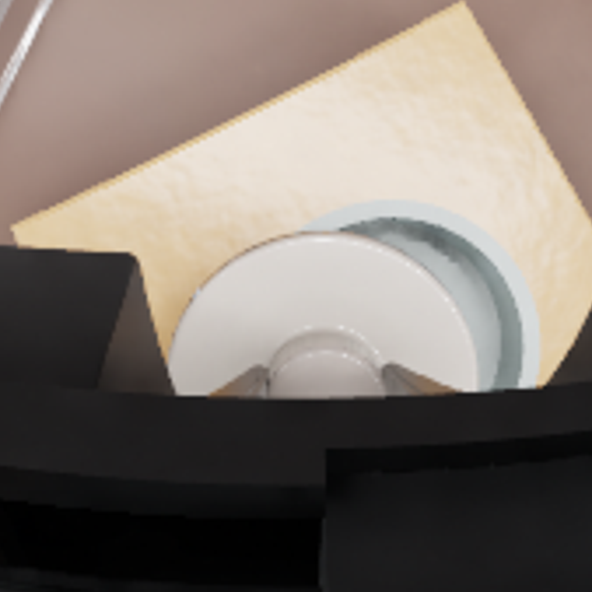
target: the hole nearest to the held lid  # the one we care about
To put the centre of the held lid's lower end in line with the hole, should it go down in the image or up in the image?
Up
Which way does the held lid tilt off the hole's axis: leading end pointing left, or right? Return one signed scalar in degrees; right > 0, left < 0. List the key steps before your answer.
Leading end at (322, 380)
10 mm back along its center line: (323, 389)
If it were straight, that would be at (330, 387)
The difference has a component of 6.4 px left
At about 5.34 px/mm, that's 6.4 / 5.34 = 1.2 mm
Its tail end leans asin(1.2 / 10) = 7° that way, so its leading end points right
So: 7
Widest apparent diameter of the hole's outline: 277 px
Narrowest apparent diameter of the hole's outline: 264 px
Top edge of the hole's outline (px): (390, 217)
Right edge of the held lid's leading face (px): (476, 375)
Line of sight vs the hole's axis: 14 degrees
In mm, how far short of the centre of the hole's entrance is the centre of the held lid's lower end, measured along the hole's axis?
Unclear when looking along the axis: about 21 to 42 mm. A look from the side would settle it.
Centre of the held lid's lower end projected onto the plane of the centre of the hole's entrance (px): (305, 366)
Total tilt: 7 degrees
